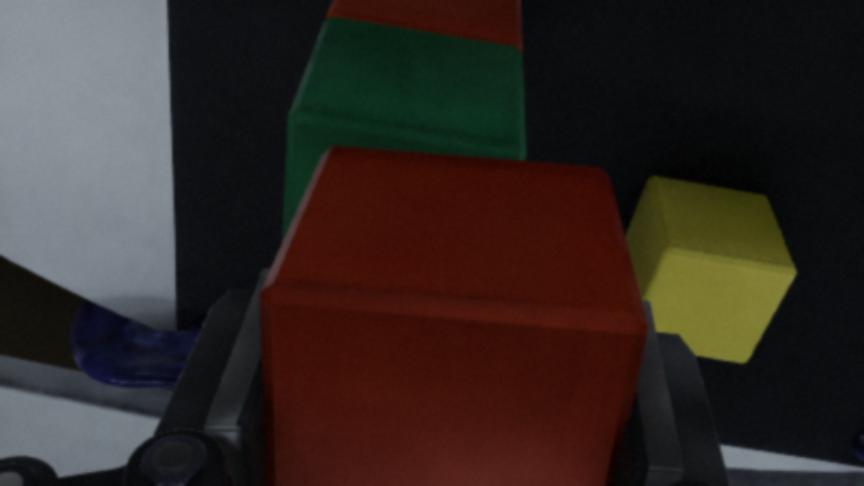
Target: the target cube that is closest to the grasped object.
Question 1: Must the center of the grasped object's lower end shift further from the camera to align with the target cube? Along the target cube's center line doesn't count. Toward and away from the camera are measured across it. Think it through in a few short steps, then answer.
Leading end at (455, 276), target cube at (393, 228)
Gap along the axis ≈ 28.5 mm
Pushed straight on, it lands at (462, 190)
Its miss has a component of 46.5 px nearer to the camera
Scale that way ≈ 3.77 px/mm
Offset = 46.5 / 3.77 = 12.3 mm
So: Yes
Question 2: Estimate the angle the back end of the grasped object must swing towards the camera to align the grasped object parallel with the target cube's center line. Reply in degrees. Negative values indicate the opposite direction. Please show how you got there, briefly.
If it were straight, the grasped object would be seen about 40° from end-on
It's seen about 30° from end-on
Its back end leans 40 - 30 = 10° nearer to the camera, so its leading end points further from the camera
So: -10
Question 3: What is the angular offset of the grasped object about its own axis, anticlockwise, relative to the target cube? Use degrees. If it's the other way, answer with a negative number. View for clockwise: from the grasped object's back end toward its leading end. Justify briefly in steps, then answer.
Across its leading end, its midline runs from (325, 265) to (587, 287)
Matched to the target cube, that would run from (325, 255) to (585, 297)
So it's rolled about 5° anticlockwise
So: 5
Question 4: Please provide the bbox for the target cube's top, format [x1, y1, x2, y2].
[280, 116, 524, 324]
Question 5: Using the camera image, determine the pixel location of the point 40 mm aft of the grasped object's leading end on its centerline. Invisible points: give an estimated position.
(446, 413)
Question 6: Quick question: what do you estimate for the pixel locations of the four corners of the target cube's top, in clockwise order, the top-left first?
(289, 116), (524, 153), (483, 324), (280, 293)
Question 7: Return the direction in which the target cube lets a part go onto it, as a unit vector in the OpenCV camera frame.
[0.07, -0.61, 0.79]
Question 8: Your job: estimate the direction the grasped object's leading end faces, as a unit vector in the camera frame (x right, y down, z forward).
[0.06, -0.47, 0.88]
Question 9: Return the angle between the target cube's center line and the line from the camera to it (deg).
37°
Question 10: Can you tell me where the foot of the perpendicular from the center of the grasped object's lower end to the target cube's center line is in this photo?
(378, 315)
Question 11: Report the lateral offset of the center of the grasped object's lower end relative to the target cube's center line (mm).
18.4 mm
